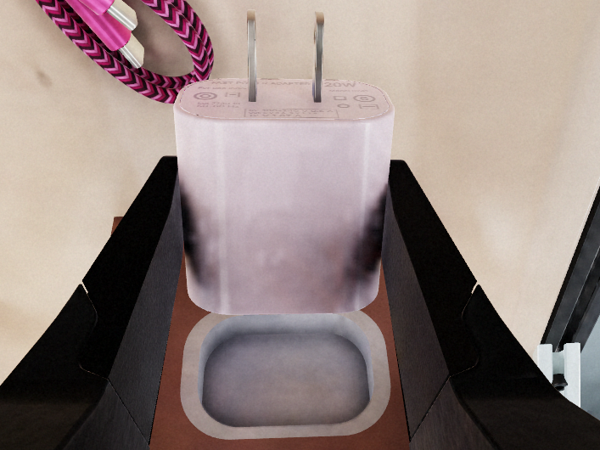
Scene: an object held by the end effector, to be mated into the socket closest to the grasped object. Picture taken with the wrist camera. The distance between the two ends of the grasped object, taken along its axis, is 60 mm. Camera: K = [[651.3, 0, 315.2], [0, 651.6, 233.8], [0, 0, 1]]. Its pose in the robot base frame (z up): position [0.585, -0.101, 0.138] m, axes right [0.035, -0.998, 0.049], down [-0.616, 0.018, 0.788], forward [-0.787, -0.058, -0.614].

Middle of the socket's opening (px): x=285, y=366
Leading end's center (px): x=283, y=279
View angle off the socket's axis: 27°
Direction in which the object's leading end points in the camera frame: [-0.03, 0.88, 0.48]
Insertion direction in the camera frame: [-0.03, 0.62, 0.79]
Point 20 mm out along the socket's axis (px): x=285, y=330
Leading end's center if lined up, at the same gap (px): x=284, y=287
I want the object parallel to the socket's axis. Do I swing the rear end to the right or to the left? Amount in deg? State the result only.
Left, 1°
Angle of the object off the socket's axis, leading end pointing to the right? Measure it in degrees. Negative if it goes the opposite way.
-1
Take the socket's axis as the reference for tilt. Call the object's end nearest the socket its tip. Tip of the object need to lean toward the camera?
No
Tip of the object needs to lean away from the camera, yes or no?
Yes
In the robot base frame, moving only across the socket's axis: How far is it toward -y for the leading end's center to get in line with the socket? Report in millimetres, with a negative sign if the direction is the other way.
0
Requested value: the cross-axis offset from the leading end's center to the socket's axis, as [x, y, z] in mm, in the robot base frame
[0.0, -0.3, 2.1]
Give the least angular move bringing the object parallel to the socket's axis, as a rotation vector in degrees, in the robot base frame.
[0, -23, 1]
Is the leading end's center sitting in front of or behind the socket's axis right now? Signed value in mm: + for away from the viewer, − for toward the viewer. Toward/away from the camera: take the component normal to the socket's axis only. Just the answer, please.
+2
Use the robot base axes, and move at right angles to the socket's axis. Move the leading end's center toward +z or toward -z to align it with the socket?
+z
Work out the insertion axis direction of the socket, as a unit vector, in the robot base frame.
[-1.00, 0.00, 0.00]
